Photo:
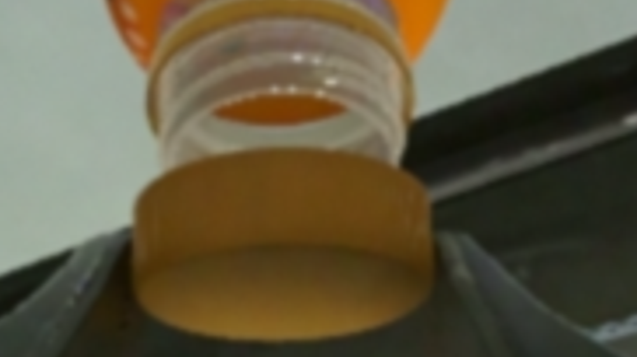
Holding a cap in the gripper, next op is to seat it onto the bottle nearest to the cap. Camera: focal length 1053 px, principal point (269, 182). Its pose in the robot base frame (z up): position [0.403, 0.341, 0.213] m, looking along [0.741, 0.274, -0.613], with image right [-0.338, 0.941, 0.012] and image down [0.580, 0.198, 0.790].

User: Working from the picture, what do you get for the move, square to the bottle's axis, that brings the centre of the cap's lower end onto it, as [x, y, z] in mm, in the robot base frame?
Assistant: [2.0, 1.0, 0.0]
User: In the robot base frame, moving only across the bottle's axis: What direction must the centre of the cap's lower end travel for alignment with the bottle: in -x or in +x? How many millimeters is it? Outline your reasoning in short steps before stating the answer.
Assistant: Move right ≈ 0.3 mm, along [-0.36, 0.93, 0.00]
Move away from the camera ≈ 2.2 mm, along [0.93, 0.36, 0.00]
x: 0.3 × -0.36 + 2.2 × 0.93 = 1.9 mm
Final answer: 1.9 mm +x
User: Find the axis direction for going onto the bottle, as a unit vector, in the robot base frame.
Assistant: [0.00, 0.00, -1.00]
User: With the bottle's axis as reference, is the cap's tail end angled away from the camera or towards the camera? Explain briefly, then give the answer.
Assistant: Leading end at (281, 214)
10 mm back along its center line: (283, 284)
If it were straight, that would be at (282, 277)
The difference has a component of 8.8 px away from the camera
At about 4.15 px/mm, that's 8.8 / 4.15 = 2.1 mm
Its tail end leans asin(2.1 / 10) = 12° that way, so its leading end points towards the camera
Final answer: away
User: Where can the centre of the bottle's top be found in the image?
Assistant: (281, 168)
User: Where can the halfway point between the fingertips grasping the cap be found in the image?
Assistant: (282, 225)
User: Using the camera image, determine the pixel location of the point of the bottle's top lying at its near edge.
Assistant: (280, 87)
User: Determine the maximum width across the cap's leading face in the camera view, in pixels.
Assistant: 297
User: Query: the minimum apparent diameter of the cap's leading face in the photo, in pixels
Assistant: 120
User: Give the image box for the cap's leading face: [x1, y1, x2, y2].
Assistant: [132, 146, 429, 267]
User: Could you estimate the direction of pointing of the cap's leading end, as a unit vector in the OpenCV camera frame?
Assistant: [-0.02, -0.90, 0.43]
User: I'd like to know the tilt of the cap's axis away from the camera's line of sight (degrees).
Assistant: 66
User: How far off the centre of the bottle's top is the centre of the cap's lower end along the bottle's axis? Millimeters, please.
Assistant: 9.6 mm
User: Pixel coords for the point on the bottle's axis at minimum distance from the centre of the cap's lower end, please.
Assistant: (283, 223)
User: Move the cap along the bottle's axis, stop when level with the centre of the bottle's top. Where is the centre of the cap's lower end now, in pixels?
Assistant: (279, 158)
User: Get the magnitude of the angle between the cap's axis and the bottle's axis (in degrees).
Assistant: 12
